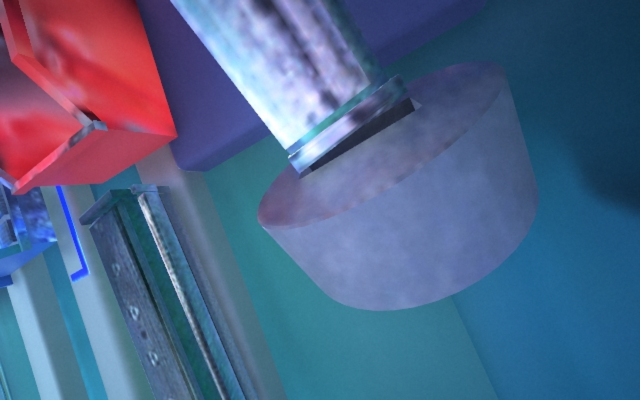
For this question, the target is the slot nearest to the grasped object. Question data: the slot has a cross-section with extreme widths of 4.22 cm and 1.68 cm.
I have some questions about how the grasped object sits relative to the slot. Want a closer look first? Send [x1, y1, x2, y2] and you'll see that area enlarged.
[240, 0, 580, 340]
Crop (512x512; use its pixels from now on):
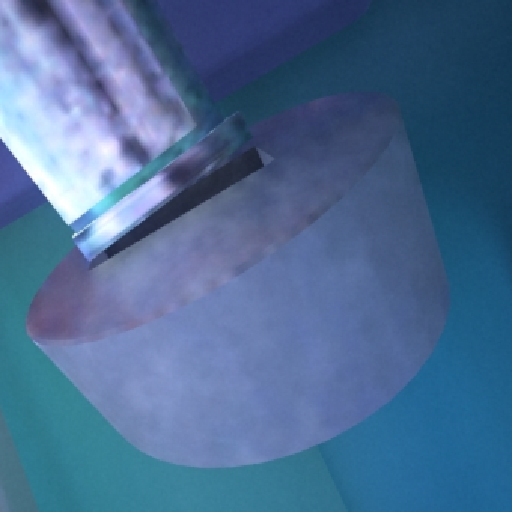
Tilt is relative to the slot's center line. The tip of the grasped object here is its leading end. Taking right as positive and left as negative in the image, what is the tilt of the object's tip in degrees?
2°
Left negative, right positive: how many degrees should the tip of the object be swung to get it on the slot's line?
-2°
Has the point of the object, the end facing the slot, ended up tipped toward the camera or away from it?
Toward the camera
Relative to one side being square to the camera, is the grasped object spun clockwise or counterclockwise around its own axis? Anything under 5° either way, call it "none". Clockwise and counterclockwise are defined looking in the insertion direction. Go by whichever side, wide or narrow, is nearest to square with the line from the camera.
Counterclockwise
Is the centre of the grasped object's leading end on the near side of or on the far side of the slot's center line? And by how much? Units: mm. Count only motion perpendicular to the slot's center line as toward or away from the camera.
0.6 mm to the near side
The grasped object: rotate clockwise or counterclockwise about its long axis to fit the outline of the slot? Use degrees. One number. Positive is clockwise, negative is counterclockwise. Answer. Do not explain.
18
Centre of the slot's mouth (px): (170, 209)
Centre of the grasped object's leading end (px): (162, 200)
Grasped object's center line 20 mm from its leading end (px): (106, 116)
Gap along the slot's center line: 2.7 mm
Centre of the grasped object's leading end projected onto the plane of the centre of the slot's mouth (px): (168, 211)
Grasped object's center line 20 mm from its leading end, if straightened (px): (108, 112)
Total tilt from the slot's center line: 6°
